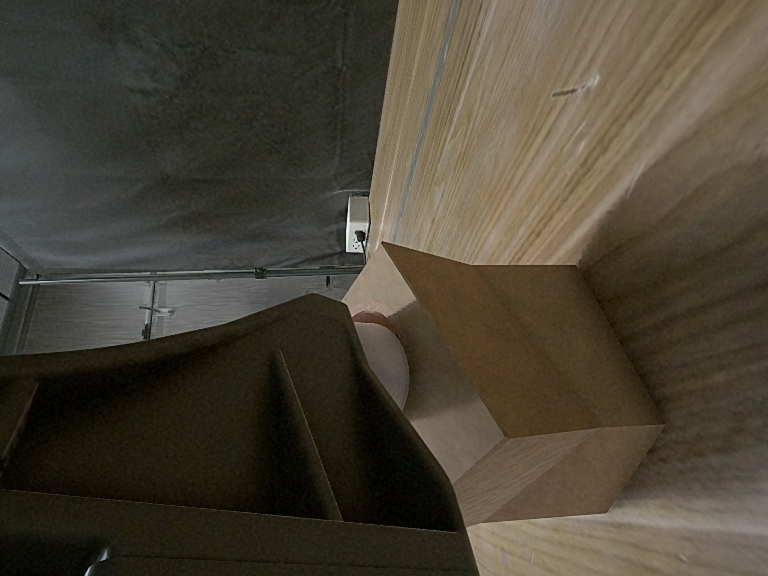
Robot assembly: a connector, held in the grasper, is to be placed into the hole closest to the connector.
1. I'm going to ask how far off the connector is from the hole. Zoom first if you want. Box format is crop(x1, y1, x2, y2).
crop(250, 220, 500, 470)
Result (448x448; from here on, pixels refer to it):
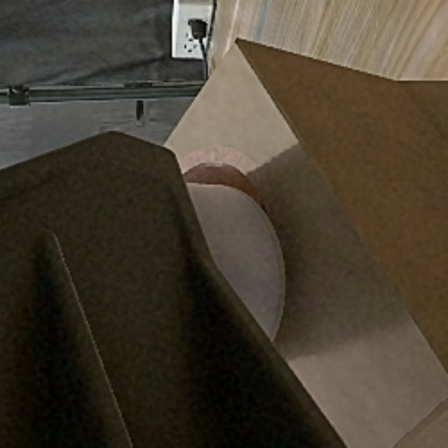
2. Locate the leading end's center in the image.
(220, 279)
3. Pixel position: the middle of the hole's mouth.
(205, 260)
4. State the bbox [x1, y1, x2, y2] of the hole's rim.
[148, 161, 273, 362]
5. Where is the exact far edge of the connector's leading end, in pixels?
(162, 277)
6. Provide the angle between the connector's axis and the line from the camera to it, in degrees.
48°
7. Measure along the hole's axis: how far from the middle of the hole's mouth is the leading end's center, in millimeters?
2 mm
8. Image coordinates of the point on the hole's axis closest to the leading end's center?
(197, 259)
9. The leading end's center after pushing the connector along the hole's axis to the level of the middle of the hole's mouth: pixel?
(227, 279)
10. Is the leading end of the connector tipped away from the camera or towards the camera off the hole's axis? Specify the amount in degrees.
away, 2°
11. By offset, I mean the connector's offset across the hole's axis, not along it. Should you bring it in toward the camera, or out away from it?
Out away from it
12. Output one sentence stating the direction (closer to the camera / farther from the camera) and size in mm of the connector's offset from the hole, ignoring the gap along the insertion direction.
The connector is 7 mm closer to the camera.
